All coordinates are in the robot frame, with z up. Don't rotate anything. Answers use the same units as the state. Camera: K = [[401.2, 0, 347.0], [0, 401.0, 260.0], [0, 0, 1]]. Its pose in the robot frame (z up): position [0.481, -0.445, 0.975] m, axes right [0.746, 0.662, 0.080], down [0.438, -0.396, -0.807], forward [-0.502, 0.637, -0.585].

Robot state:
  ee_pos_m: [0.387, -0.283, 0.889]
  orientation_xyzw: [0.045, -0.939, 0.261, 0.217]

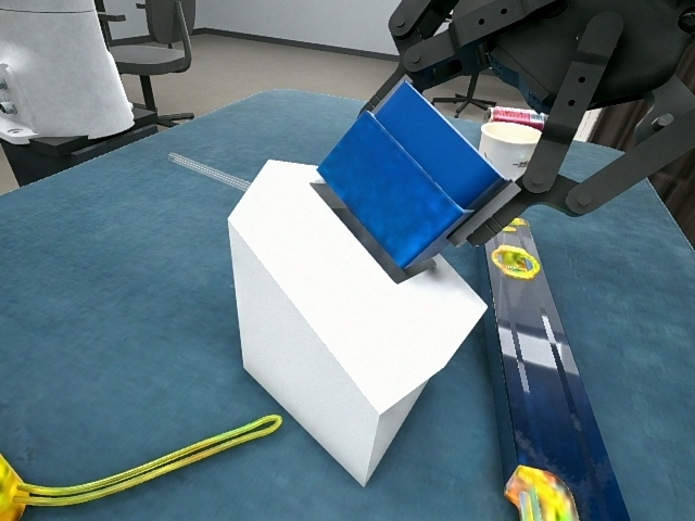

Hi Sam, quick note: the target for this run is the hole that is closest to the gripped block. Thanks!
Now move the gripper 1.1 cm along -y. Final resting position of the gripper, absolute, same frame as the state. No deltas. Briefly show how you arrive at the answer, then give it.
Now at [0.387, -0.283, 0.889]
Move by [0.000, -0.011, 0.000]
x: 0.387 + 0.000 = 0.387
y: -0.283 - 0.011 = -0.294
z: 0.889 + 0.000 = 0.889
Answer: [0.387, -0.294, 0.889]
